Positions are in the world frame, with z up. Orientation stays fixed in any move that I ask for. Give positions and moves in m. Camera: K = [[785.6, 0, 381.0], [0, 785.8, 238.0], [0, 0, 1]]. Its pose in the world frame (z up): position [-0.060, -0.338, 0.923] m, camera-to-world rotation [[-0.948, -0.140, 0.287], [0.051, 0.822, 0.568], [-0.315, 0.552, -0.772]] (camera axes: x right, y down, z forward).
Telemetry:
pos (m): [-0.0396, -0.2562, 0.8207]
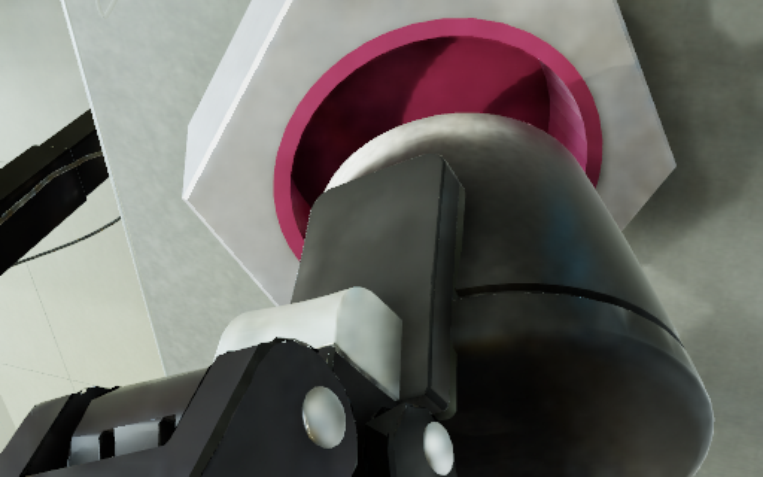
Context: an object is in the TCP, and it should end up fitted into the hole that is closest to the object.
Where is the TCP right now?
[-0.0396, -0.2562, 0.8207]
